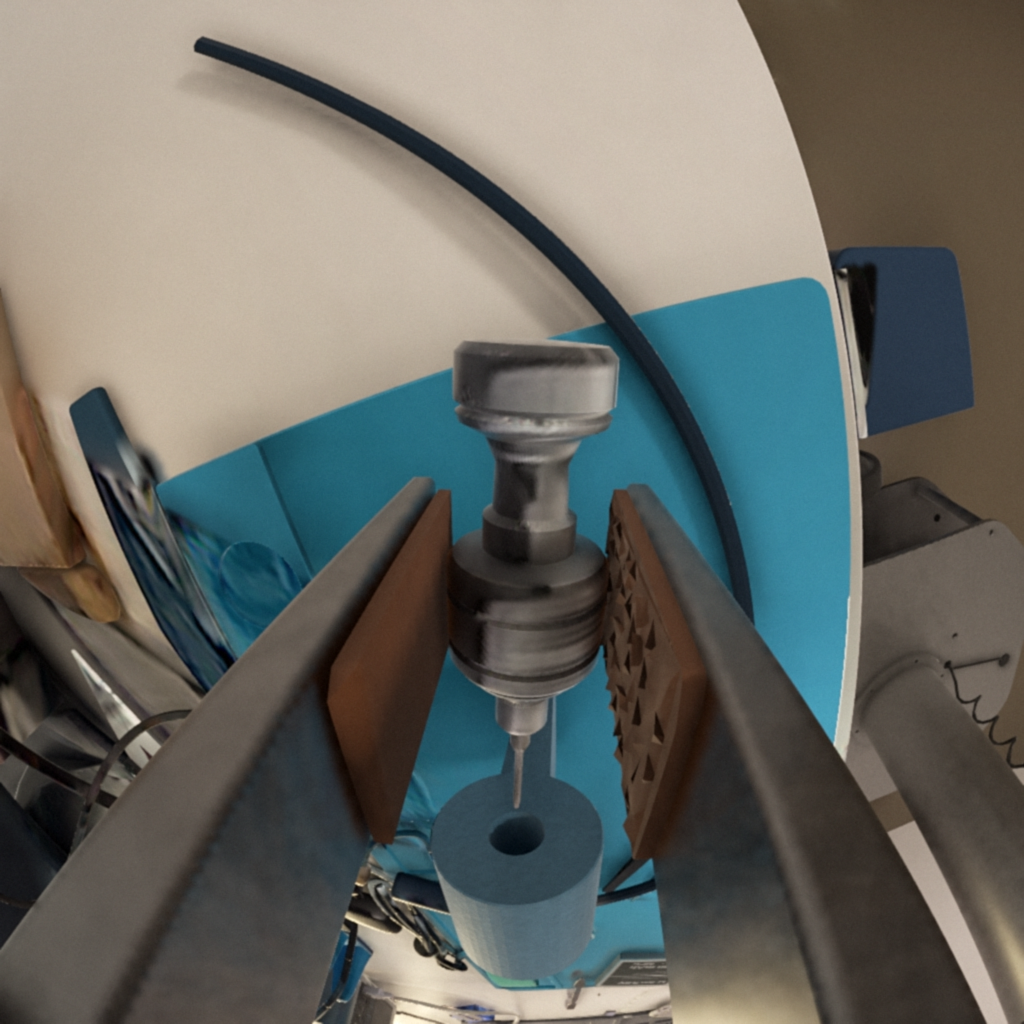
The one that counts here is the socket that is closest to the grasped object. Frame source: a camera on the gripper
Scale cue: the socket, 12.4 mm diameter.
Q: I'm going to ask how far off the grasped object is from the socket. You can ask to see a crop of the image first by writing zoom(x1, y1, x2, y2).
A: zoom(380, 680, 600, 900)
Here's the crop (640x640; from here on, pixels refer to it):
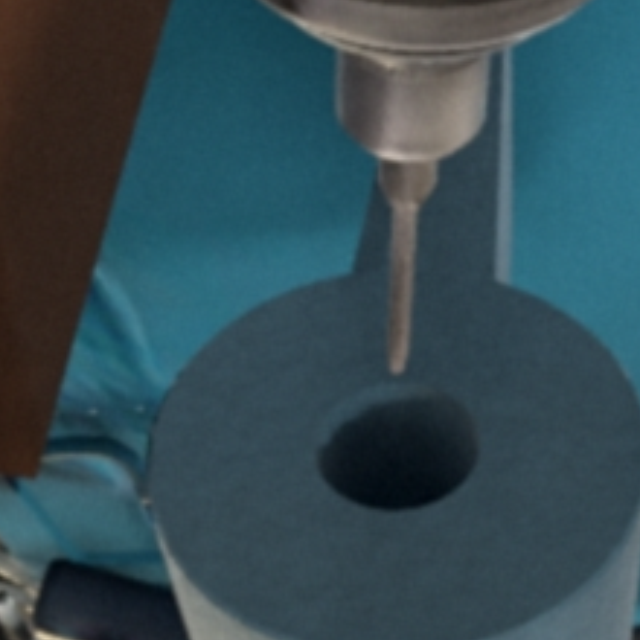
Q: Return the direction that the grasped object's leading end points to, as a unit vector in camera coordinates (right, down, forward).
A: [-0.03, 0.94, 0.35]
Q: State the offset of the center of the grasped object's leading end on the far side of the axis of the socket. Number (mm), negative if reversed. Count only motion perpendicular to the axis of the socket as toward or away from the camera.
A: 3
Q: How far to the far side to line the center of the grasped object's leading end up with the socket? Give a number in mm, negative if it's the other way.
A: -3
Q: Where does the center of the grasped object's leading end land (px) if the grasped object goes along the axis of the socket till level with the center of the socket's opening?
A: [399, 409]
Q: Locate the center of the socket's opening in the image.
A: [397, 445]
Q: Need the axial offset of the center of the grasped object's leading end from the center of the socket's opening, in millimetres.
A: 5 mm
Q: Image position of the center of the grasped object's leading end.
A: [396, 370]
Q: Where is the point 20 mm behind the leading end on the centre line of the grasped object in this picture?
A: [406, 189]
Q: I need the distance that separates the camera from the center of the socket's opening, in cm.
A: 12.2 cm
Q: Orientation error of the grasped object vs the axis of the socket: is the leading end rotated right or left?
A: left
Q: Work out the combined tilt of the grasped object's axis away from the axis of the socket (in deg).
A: 5°
